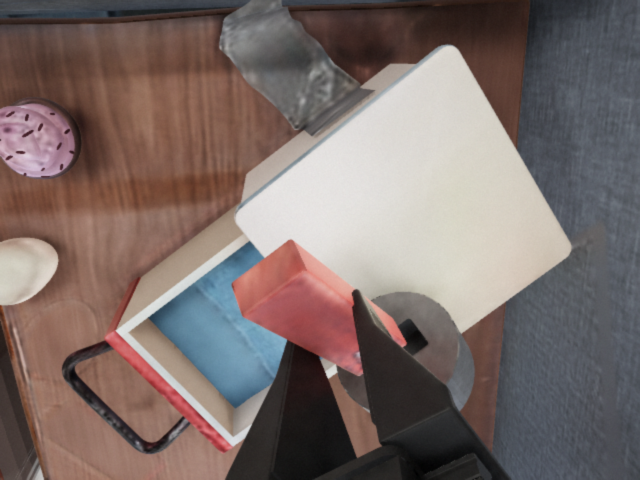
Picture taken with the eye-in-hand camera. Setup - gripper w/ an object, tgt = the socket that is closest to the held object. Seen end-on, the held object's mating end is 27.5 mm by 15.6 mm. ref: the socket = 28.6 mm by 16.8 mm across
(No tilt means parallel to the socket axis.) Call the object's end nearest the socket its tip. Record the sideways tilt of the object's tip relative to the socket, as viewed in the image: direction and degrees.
Right, 5°
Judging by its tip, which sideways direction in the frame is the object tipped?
Right
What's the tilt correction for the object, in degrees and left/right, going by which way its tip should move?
5° left
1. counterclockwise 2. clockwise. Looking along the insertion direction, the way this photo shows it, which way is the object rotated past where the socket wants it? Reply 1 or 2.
2
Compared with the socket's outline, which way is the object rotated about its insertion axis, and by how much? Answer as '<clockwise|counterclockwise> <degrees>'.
clockwise 6
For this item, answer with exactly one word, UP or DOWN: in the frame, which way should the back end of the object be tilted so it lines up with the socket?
UP
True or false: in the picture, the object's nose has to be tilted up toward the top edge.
False
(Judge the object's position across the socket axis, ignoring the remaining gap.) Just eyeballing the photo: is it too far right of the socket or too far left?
It's too far left.
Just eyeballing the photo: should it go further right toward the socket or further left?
It should go further right.
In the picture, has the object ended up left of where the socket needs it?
Yes
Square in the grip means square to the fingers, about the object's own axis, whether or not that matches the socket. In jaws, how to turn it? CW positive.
+6°
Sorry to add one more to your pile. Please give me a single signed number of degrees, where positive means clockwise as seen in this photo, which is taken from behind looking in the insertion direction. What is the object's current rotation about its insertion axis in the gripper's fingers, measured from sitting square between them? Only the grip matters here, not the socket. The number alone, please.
-6
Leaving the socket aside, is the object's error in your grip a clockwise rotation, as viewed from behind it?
No
